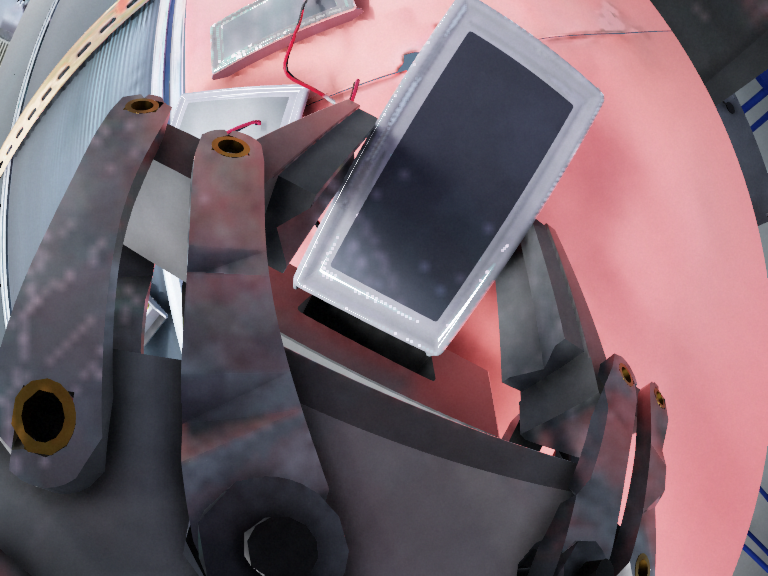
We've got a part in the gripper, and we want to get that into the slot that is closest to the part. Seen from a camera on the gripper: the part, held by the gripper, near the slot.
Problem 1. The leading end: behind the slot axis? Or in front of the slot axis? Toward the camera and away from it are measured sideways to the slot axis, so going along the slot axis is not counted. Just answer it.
In front
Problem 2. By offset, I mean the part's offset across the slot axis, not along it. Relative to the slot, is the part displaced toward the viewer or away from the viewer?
Toward the viewer
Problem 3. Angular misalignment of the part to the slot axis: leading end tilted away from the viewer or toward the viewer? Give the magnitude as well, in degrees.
Toward, 8 degrees
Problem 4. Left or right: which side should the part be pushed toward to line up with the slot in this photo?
right
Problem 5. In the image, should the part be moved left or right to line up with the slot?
Right
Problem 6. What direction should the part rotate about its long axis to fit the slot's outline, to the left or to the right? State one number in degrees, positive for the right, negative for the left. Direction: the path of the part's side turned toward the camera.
-3
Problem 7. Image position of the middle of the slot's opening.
[371, 336]
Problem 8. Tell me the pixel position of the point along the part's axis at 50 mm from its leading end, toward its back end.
[438, 201]
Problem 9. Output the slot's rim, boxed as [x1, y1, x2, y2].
[298, 293, 434, 380]
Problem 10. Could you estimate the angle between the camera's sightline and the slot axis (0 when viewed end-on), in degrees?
55 degrees
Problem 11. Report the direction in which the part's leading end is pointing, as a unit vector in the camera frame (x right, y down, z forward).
[-0.50, 0.81, 0.33]
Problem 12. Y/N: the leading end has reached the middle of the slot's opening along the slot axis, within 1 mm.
No
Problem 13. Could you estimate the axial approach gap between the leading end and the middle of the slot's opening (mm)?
6.9 mm
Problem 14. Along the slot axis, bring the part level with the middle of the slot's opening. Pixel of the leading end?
[355, 335]
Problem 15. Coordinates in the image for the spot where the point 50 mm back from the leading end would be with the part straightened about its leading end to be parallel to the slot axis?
[440, 205]
